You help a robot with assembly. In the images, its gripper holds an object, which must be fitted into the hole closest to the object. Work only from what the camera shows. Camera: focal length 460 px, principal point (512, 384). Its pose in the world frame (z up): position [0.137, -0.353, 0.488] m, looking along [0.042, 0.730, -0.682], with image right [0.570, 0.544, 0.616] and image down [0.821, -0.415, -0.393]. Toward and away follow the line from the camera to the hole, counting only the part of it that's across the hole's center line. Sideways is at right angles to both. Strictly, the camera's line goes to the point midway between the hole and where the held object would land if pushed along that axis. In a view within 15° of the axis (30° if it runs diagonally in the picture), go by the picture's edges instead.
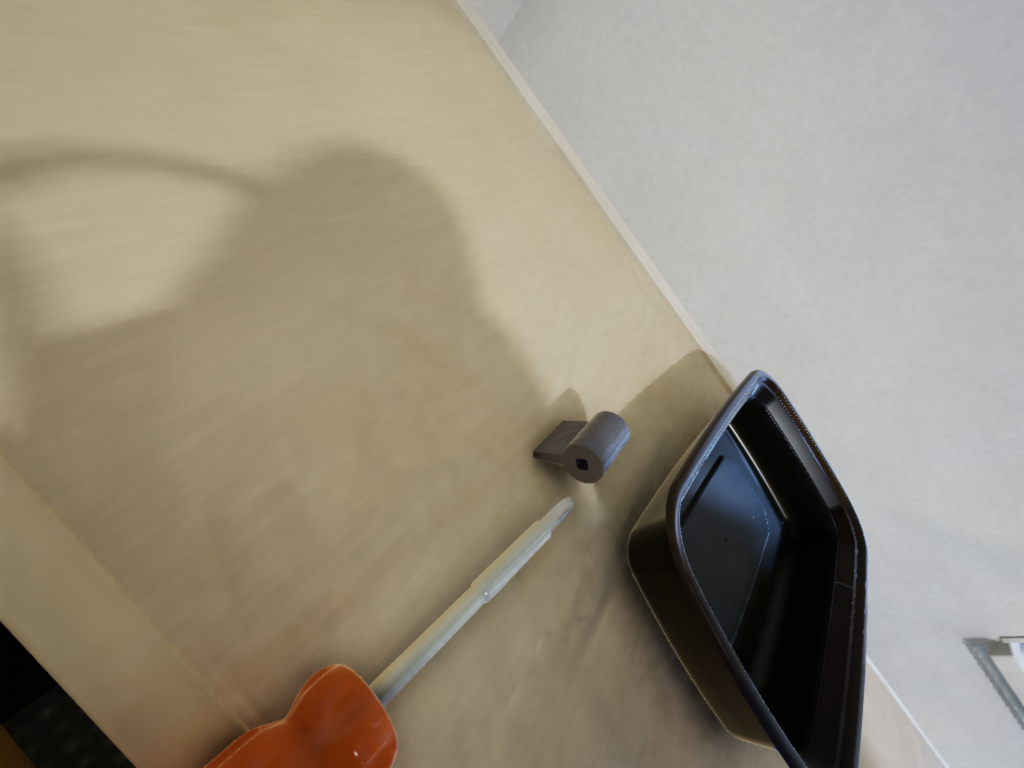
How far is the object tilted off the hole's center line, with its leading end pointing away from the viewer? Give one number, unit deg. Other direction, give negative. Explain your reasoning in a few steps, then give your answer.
If it were straight, the object would be seen about 48° from end-on
It's seen about 47° from end-on
Its tail end leans 48 - 47 = 1° toward the viewer, so its leading end points away from the viewer
Final answer: 1
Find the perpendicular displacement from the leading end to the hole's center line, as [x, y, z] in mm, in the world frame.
[-5.5, 0.0, -1.7]
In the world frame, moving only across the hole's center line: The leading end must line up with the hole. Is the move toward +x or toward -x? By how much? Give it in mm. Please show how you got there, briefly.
Move to the right ≈ -5.7 mm, along [0.92, 0.00, 0.40]
Move away from the viewer ≈ -0.6 mm, along [0.40, 0.00, -0.92]
x: -5.7 × 0.92 + -0.6 × 0.4 = -5.5 mm
Final answer: 5.5 mm -x
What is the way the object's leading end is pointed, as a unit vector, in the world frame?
[0.10, 0.99, 0.03]
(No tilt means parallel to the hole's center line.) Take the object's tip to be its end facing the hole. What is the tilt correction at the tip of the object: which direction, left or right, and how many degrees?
Left, 6°
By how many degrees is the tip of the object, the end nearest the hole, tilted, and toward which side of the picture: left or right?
6° to the right
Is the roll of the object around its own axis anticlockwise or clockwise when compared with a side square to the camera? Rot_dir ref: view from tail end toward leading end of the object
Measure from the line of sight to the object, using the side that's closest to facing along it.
Anticlockwise
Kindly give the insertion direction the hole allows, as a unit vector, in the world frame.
[0.00, 1.00, 0.00]
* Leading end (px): (573, 498)
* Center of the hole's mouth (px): (582, 464)
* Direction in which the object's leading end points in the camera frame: [0.62, -0.35, 0.71]
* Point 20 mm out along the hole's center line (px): (560, 491)
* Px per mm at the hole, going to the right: 2.3
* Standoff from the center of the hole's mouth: 18.3 mm
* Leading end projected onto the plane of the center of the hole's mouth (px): (592, 473)
